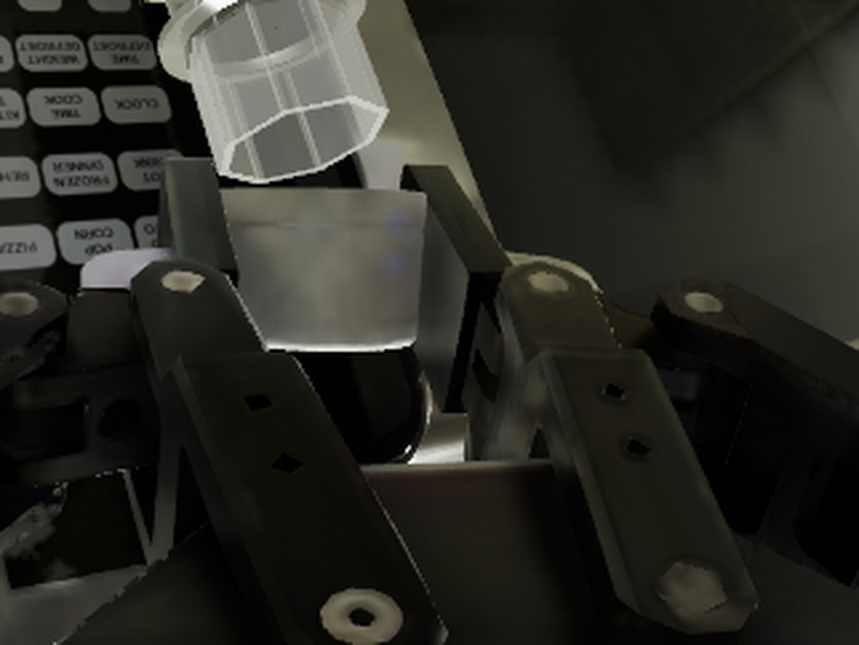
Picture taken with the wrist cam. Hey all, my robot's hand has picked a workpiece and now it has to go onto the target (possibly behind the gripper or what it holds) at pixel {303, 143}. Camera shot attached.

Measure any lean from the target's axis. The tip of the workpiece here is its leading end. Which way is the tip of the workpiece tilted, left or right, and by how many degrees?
Right, 20 degrees
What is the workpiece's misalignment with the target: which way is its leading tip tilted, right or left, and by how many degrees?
Right, 20 degrees
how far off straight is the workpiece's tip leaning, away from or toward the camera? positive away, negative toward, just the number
-16°
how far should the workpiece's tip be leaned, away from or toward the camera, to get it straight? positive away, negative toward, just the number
+16°
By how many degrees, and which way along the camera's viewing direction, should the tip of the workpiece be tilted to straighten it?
16° away from the camera
